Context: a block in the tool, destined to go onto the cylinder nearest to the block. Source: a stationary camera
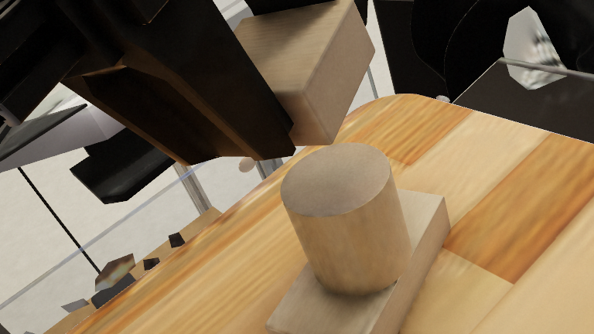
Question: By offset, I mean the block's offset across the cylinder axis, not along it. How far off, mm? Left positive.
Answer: 2.3 mm

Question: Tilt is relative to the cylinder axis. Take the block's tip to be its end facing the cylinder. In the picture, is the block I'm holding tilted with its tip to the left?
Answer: No

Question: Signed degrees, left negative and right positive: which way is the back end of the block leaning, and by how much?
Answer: -8°

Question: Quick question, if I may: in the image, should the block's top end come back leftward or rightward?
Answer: It should come back 8° rightward.

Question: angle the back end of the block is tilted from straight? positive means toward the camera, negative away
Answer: +4°

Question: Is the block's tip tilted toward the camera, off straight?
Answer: No.

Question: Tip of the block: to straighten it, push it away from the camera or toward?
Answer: Toward

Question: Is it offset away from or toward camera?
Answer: Toward

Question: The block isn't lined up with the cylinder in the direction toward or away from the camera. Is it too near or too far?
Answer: Too near

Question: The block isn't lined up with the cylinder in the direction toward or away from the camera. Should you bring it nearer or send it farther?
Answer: Farther
